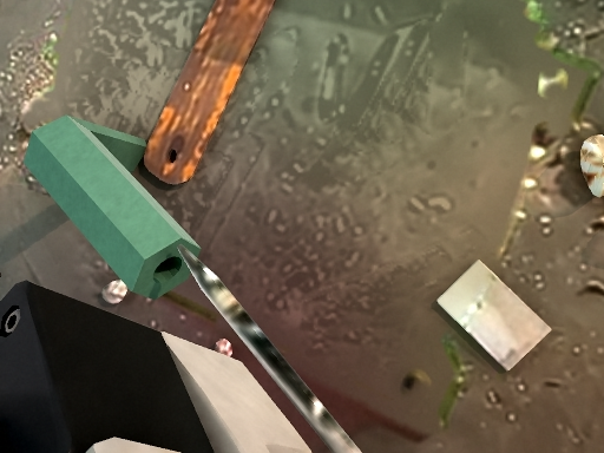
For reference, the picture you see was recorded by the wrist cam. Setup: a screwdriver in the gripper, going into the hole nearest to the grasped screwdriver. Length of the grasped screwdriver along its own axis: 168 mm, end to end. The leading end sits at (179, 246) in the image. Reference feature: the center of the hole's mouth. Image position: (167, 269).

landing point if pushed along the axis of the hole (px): (174, 240)

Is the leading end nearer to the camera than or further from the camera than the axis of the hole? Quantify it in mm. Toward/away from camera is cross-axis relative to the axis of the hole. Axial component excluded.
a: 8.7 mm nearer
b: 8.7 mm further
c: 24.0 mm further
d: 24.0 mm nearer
a

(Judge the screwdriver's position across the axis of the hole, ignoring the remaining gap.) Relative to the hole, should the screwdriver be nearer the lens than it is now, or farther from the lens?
Farther
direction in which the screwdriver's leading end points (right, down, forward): [-0.63, -0.69, 0.36]
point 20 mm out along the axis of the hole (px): (210, 318)
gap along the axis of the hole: 2.3 mm
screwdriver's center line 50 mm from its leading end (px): (297, 392)
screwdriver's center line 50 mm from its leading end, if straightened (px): (302, 379)

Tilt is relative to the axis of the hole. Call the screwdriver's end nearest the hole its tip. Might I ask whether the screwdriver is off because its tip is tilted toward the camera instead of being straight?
Yes

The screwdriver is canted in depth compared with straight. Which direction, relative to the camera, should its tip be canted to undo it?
Away from the camera
